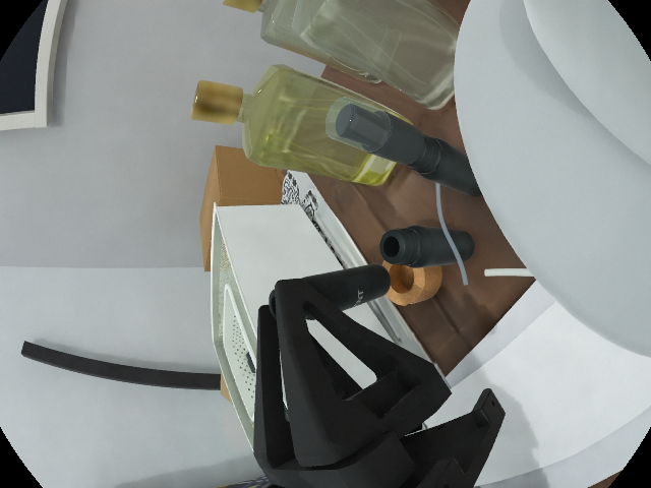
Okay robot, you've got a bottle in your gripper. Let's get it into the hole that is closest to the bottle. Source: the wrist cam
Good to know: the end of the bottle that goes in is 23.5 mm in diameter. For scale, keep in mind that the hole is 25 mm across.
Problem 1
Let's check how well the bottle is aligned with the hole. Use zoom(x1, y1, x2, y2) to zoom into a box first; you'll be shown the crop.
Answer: zoom(280, 200, 430, 350)
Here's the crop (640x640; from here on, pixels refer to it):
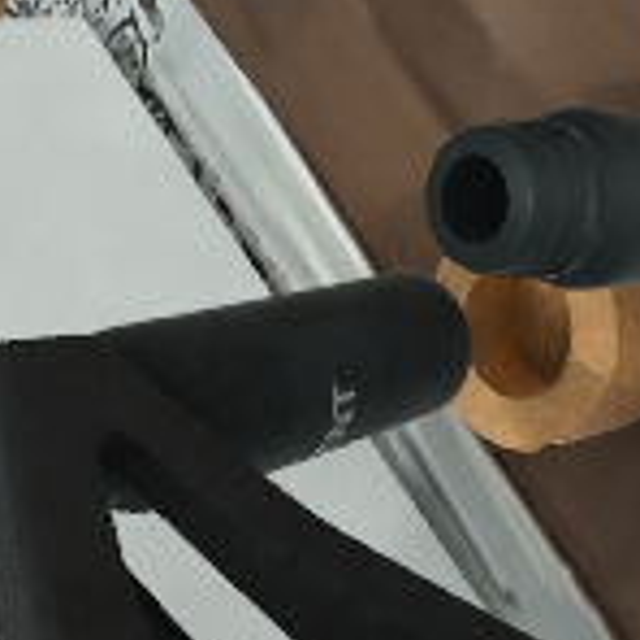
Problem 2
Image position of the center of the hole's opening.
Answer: (515, 328)
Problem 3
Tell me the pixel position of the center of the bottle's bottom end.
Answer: (417, 341)
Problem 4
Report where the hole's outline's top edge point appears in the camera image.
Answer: (506, 258)
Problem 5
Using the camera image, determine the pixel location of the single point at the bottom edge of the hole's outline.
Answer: (523, 399)
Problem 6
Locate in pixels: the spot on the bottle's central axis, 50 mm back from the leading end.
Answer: (190, 404)
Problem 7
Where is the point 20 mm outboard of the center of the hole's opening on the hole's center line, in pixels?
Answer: (439, 339)
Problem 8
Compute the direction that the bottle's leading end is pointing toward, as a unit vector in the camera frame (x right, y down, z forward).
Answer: [0.74, -0.06, 0.67]
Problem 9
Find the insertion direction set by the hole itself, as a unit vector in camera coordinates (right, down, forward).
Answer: [0.82, 0.01, 0.57]
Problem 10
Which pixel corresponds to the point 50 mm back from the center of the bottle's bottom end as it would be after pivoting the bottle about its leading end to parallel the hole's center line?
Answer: (158, 371)
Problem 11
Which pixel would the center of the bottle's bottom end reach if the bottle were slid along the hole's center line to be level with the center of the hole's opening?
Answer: (506, 329)
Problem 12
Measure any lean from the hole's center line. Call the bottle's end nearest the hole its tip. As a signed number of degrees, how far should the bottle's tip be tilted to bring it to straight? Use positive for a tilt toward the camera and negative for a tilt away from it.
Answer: +7°
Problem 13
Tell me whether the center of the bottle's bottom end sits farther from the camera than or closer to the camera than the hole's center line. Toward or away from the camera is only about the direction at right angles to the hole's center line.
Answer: Farther
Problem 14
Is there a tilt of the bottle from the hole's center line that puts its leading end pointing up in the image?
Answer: Yes
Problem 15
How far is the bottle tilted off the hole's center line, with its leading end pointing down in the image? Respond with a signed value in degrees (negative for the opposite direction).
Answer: -5
